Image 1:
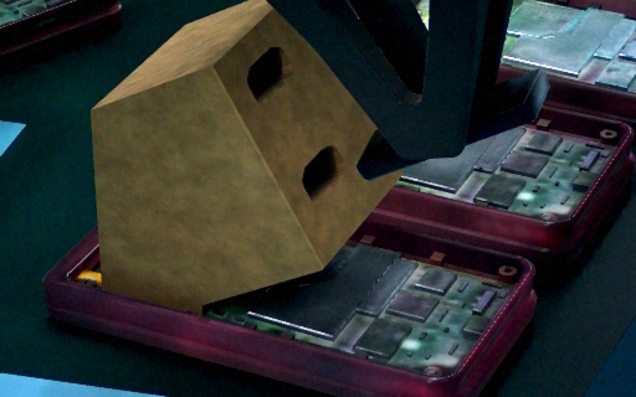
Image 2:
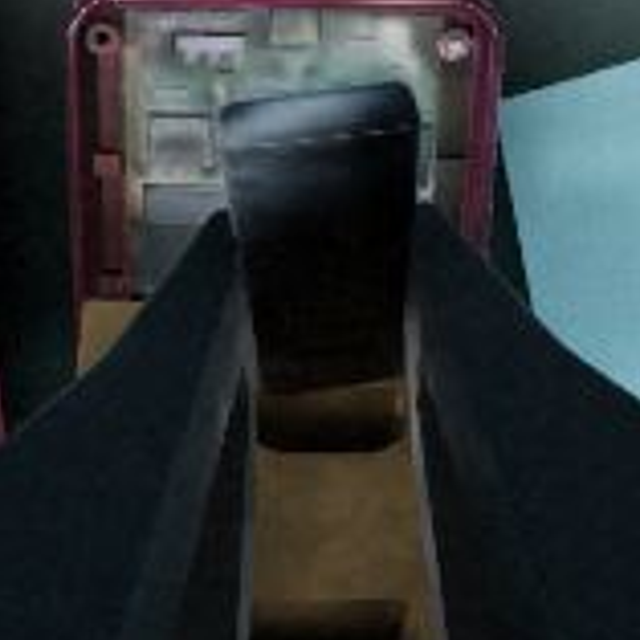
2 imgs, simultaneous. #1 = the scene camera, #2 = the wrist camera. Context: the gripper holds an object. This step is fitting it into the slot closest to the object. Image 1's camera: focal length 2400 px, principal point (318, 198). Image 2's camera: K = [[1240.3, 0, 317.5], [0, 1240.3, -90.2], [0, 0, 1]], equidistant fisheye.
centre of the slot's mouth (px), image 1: (323, 172)
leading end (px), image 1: (368, 156)
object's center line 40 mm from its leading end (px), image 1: (516, 101)
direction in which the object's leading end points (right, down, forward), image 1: [-0.80, 0.29, 0.52]
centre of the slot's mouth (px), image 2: (325, 419)
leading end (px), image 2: (331, 372)
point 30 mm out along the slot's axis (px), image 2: (338, 290)
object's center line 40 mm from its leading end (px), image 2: (320, 155)
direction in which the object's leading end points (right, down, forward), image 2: [0.03, 0.74, 0.68]
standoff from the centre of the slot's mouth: 13.2 mm
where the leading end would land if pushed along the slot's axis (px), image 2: (326, 422)
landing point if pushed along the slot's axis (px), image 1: (322, 171)

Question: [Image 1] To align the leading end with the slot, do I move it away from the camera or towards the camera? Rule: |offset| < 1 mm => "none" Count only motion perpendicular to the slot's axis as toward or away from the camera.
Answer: none

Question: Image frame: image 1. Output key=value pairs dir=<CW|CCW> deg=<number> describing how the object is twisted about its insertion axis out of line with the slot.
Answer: dir=CCW deg=7.3

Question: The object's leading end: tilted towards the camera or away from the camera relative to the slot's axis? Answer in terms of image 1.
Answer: towards

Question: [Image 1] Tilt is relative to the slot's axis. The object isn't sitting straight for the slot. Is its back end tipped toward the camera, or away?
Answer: Away

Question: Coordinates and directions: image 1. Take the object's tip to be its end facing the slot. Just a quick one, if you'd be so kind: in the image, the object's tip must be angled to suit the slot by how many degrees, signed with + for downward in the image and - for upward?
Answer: -2.2°

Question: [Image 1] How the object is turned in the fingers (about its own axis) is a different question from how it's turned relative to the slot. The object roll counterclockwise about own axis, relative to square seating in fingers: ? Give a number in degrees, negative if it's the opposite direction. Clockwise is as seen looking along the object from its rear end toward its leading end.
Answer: 6.9

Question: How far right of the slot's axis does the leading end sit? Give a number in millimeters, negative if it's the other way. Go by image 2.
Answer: 0.2
